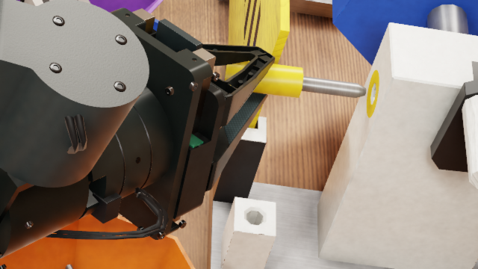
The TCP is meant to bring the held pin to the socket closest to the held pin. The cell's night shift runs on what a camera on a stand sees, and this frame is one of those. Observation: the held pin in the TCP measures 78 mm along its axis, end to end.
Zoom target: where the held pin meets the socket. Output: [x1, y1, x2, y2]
[300, 50, 400, 150]
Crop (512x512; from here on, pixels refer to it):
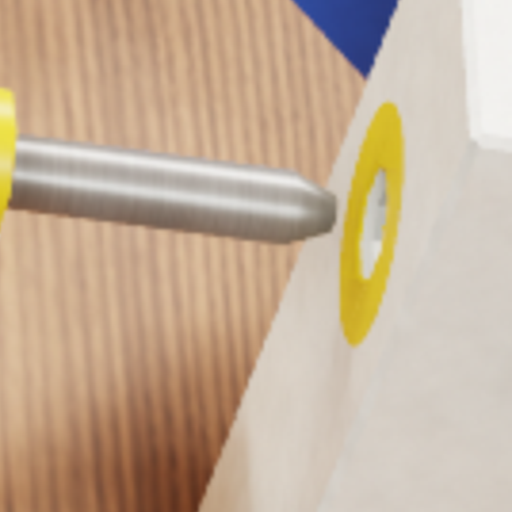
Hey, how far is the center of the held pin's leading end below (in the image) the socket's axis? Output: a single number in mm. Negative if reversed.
-0.4
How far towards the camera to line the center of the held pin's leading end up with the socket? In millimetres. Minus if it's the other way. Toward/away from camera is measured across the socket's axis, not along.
2.1
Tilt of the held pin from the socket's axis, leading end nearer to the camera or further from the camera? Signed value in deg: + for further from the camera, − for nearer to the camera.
2
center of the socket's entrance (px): [371, 223]
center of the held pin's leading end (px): [333, 213]
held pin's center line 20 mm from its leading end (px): [148, 189]
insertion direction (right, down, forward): [0.98, 0.14, 0.14]
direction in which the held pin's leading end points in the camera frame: [0.98, 0.12, 0.17]
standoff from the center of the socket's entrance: 3.7 mm
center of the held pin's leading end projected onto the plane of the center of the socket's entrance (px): [367, 218]
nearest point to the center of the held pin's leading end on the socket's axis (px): [337, 218]
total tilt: 2 degrees
